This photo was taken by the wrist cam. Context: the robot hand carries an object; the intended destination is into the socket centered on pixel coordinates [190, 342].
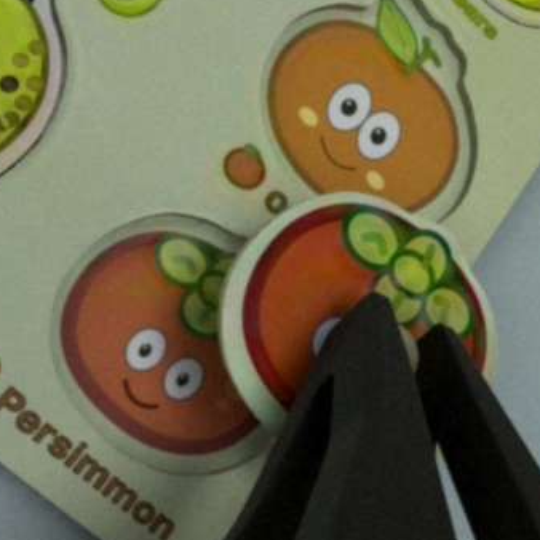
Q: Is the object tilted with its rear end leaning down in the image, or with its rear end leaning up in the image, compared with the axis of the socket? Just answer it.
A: down
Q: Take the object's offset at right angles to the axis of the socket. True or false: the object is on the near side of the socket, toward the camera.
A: False
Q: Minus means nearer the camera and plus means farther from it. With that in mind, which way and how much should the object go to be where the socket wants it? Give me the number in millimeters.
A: -24.5 mm
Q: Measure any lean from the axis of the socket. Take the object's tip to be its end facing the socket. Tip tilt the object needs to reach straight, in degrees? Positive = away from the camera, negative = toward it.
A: -3.1°
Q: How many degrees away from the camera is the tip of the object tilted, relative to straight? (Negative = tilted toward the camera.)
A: 3.1°
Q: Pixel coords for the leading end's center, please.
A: (361,330)
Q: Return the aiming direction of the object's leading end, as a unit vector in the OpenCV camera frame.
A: [-0.36, 0.08, 0.93]
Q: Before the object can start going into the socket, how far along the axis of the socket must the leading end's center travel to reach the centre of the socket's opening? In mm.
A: Hard to tell from nearly end-on: about 19 to 36 mm. A look from the side would settle it.
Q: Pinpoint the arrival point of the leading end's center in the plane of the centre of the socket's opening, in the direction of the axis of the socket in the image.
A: (305,331)
